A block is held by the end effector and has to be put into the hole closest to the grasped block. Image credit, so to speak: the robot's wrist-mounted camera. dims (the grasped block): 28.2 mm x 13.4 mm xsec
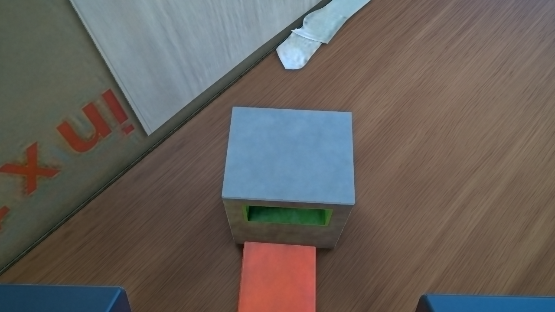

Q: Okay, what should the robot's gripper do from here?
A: Roll the block 4° counterclockwise, as seen from its tail end. Move the block 0.0026 m right and 0.0030 m to the near side. Then guide it straight in.
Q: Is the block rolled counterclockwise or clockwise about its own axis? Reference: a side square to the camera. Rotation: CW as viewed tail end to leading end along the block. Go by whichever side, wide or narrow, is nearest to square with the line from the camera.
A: clockwise
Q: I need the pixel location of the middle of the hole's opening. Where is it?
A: [286, 215]
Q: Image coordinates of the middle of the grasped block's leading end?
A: [278, 248]
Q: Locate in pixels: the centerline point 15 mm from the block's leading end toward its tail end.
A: [277, 286]
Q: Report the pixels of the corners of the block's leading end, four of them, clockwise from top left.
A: [244, 241], [316, 246], [311, 255], [244, 250]
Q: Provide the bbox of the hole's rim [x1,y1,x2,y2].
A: [245, 205, 329, 225]
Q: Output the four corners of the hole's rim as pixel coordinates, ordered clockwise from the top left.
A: [245, 205], [329, 209], [324, 225], [247, 221]
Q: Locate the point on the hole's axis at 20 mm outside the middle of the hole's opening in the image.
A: [284, 264]
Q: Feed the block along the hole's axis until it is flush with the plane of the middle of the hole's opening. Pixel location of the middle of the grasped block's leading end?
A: [280, 217]
